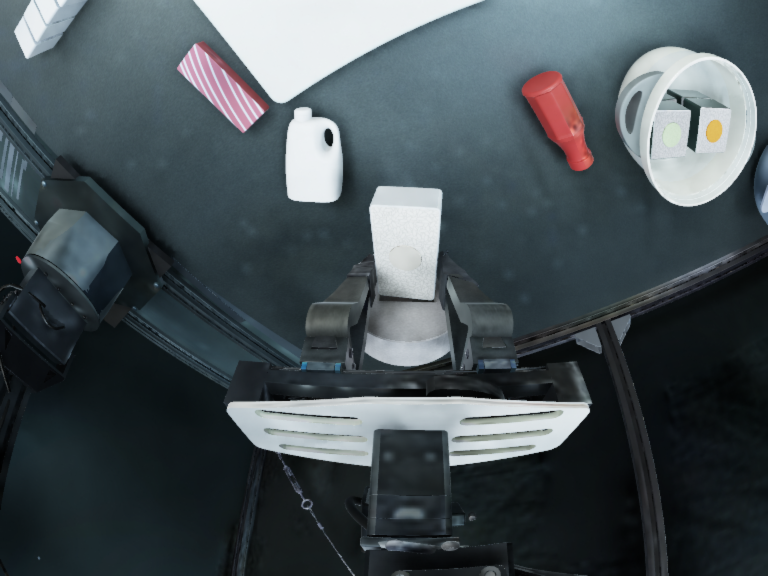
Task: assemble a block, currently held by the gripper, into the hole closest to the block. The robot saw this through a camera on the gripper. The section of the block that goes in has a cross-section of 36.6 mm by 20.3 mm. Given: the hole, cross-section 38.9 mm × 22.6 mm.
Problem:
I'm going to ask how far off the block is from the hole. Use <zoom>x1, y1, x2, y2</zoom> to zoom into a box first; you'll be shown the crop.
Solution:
<zoom>300, 170, 470, 340</zoom>
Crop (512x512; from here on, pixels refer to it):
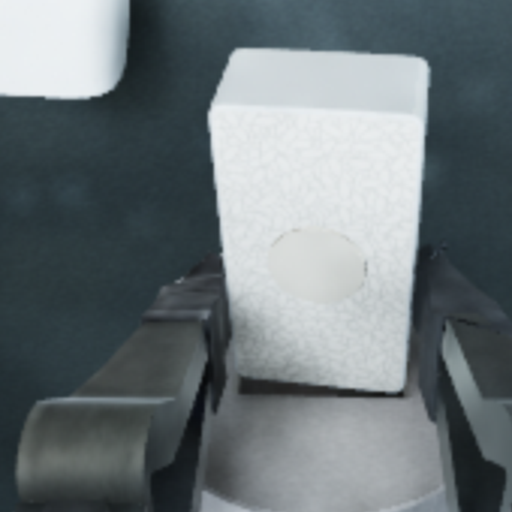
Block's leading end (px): (325, 352)
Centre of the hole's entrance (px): (322, 357)
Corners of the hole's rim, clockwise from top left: (239, 319), (407, 323), (411, 399), (231, 394)
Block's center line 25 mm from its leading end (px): (325, 268)
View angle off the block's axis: 43°
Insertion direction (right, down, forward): [0.04, 0.67, 0.74]
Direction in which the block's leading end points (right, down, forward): [0.05, 0.68, 0.73]
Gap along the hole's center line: 2 mm
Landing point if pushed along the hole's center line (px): (324, 357)
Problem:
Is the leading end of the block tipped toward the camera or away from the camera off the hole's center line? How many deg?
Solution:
0°
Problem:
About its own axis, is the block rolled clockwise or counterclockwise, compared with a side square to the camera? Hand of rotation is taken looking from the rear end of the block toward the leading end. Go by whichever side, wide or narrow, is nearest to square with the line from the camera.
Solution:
Clockwise
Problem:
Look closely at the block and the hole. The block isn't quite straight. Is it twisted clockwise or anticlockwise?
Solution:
clockwise
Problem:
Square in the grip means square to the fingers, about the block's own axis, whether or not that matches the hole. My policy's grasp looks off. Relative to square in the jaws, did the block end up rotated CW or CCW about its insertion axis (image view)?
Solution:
CW
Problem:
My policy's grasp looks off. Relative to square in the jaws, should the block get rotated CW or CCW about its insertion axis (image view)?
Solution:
CCW
